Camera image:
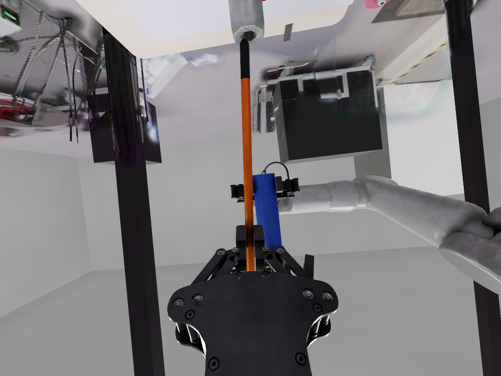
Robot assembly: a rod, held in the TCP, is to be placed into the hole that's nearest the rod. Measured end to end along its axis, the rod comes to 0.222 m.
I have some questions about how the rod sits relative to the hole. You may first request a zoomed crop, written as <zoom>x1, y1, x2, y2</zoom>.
<zoom>180, 0, 280, 100</zoom>
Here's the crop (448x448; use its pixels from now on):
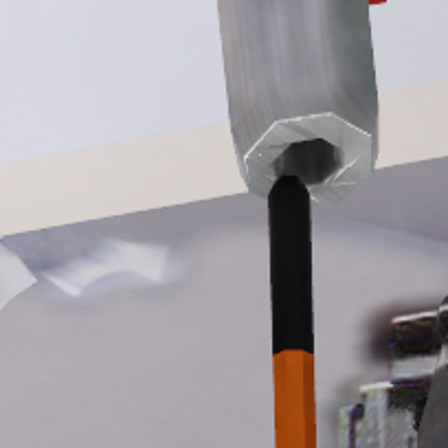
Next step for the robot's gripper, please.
Swing the rod's rear end 5° right and 6° toward the camera, pivoting on its leading end. Move the rod 4 mm right and 1 mm away from the camera. Then guide it straight in.
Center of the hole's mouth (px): x=309, y=166
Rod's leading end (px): x=288, y=180
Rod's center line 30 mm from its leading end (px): x=293, y=373
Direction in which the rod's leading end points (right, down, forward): [-0.02, -0.99, -0.14]
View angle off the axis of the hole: 55°
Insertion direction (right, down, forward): [-0.11, -0.99, -0.02]
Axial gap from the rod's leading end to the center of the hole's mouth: 2 mm
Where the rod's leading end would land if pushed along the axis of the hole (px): x=287, y=166
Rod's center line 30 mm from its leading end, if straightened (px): x=307, y=363
